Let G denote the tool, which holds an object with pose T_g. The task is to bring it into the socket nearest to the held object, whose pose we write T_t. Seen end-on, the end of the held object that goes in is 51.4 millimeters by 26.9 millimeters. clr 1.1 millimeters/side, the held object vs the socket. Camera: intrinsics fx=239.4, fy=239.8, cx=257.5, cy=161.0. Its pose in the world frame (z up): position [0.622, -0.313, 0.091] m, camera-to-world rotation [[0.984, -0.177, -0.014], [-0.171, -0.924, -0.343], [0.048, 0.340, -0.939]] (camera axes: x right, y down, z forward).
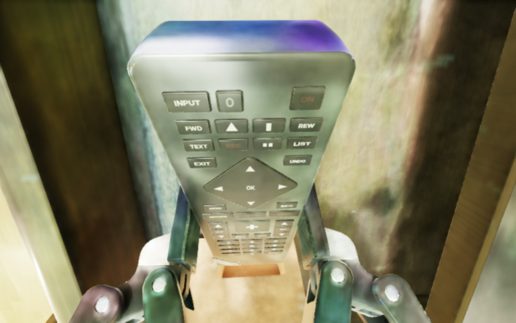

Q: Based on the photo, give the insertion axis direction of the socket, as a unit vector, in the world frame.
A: [-0.15, -0.94, -0.29]
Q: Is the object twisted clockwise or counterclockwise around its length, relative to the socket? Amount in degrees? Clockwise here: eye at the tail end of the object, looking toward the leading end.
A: clockwise, 1°
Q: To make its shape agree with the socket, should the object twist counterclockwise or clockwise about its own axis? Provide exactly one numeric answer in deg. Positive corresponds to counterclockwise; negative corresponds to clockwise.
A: 1
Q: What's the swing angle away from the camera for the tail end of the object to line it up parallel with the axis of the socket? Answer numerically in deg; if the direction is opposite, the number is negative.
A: 16
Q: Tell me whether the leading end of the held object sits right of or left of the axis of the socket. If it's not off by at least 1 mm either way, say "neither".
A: neither
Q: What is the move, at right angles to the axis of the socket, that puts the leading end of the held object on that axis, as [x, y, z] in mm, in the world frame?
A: [-0.1, 0.1, -0.2]
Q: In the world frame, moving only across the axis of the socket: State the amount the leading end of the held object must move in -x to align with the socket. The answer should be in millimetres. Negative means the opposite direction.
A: 0.1
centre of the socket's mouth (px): (250, 259)
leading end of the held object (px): (250, 247)
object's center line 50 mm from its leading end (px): (249, 220)
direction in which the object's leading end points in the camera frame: [-0.01, 0.61, 0.79]
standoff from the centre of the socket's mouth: 17.3 mm
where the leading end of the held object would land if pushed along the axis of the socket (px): (251, 259)
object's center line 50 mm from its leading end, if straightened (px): (249, 202)
